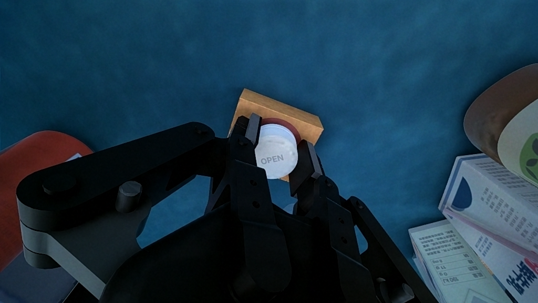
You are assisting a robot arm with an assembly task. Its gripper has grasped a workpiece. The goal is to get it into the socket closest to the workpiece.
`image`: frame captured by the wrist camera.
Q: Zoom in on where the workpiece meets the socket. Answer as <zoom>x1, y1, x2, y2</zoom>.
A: <zoom>230, 100, 330, 200</zoom>
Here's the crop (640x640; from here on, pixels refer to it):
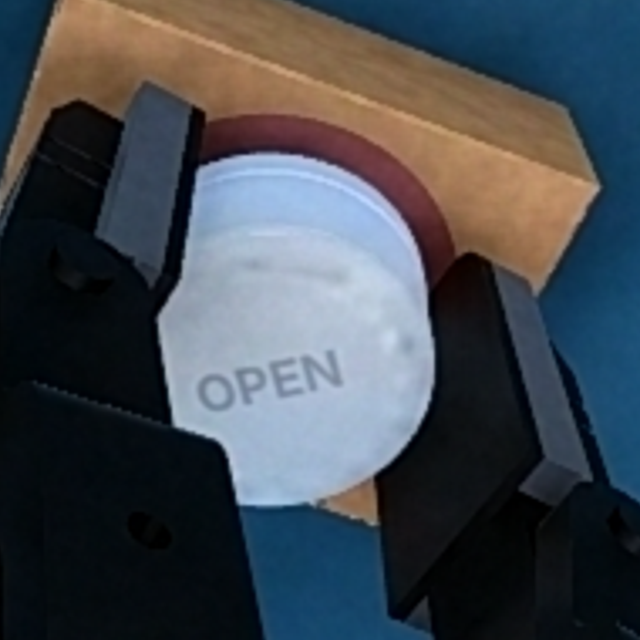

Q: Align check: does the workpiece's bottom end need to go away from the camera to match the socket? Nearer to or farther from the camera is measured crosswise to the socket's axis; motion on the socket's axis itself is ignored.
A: Yes

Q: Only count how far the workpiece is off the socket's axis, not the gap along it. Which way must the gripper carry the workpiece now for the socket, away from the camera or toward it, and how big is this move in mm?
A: Away from the camera, 3 mm.

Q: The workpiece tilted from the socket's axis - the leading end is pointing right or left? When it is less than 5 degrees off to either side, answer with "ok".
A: ok
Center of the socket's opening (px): (267, 291)
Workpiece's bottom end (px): (269, 294)
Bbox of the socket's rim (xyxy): [115, 151, 419, 416]
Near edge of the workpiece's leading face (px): (274, 152)
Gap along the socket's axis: 6 mm
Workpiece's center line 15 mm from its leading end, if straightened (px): (266, 371)
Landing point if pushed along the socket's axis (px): (270, 267)
